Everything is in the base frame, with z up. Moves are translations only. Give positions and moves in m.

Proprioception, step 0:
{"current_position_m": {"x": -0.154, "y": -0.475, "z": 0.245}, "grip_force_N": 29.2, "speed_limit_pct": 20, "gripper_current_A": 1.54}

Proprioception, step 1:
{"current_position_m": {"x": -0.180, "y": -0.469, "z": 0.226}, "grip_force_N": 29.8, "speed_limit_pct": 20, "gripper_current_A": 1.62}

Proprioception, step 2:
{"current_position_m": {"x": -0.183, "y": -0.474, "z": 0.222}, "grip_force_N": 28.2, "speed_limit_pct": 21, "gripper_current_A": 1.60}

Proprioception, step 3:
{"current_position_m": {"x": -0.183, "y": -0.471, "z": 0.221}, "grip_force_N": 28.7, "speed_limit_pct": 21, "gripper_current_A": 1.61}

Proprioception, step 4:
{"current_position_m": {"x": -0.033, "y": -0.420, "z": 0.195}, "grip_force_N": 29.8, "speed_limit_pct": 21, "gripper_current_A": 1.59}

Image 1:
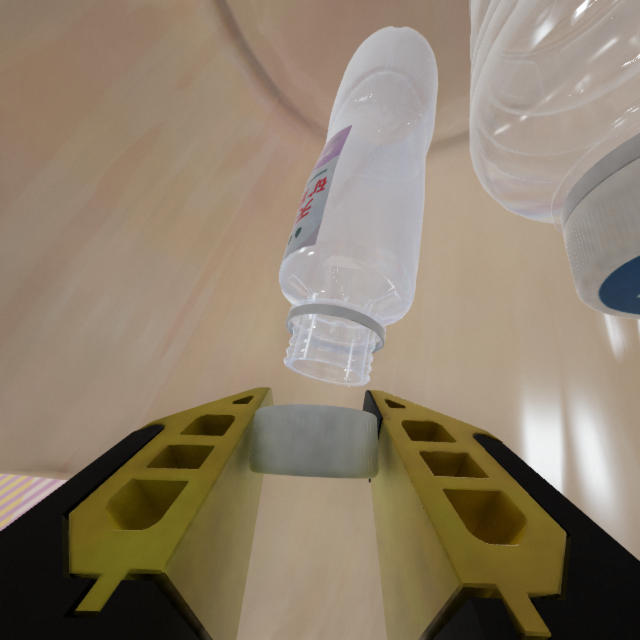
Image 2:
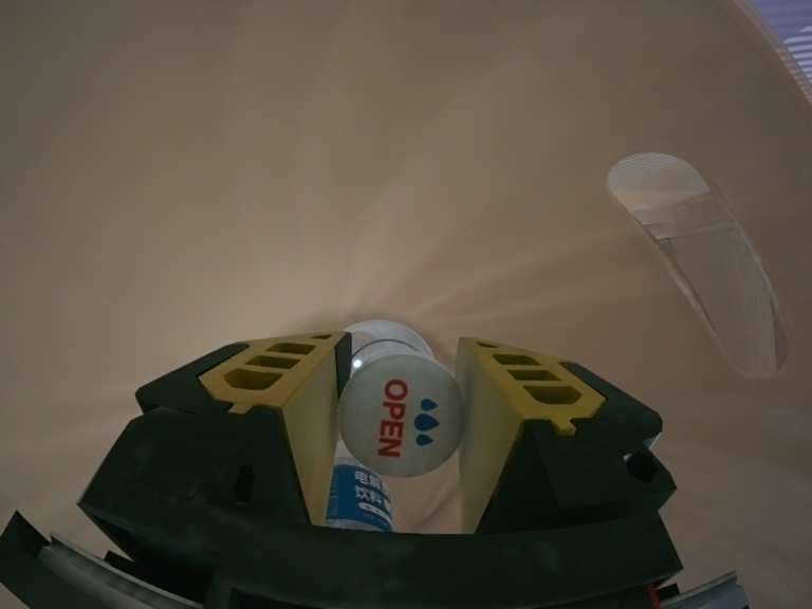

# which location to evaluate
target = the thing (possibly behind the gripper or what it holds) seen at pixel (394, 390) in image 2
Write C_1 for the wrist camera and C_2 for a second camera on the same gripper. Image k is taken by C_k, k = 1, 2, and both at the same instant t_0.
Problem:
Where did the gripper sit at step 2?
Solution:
{"x": -0.183, "y": -0.474, "z": 0.222}
